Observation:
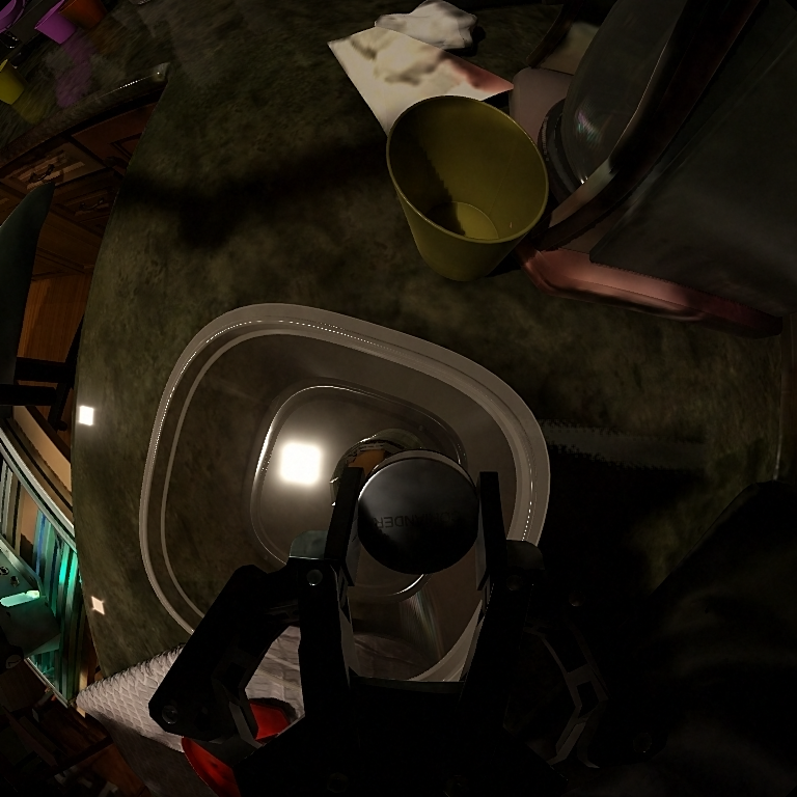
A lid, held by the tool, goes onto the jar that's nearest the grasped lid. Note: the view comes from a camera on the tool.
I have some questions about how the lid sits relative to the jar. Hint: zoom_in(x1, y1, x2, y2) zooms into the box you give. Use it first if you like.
zoom_in(260, 380, 550, 670)
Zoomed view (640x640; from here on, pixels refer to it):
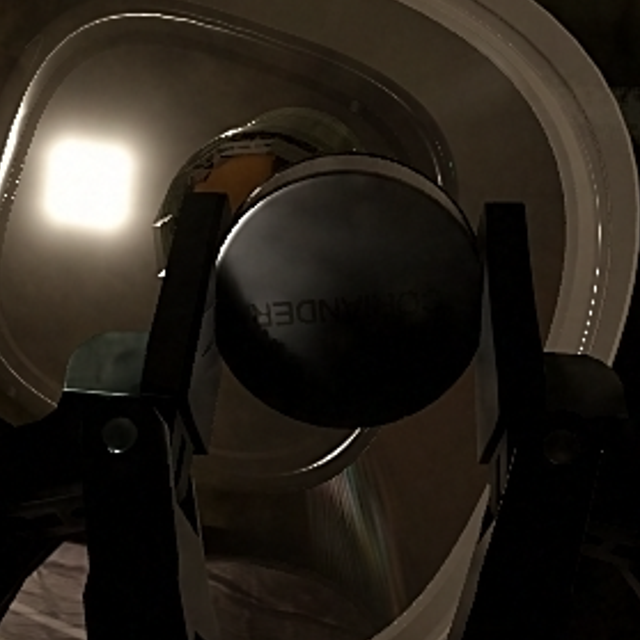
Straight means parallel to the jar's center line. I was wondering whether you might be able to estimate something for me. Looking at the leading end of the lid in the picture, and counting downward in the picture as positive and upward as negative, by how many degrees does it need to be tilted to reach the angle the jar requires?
+3°
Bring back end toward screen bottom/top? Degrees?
Toward screen top, 3°
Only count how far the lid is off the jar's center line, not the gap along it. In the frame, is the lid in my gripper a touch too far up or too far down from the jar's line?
down
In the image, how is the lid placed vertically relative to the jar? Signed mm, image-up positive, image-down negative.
-3.7 mm
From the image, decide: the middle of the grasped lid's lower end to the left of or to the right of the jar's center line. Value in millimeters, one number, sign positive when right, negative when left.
17.4
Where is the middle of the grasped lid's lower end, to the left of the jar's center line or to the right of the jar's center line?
Right
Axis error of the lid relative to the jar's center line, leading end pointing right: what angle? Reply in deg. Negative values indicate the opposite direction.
0
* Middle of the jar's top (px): x=253, y=246
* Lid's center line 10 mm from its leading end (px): x=346, y=298
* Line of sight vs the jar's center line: 15°
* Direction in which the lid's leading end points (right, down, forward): [0.09, -0.03, 1.00]
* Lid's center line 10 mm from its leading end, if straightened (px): x=347, y=295
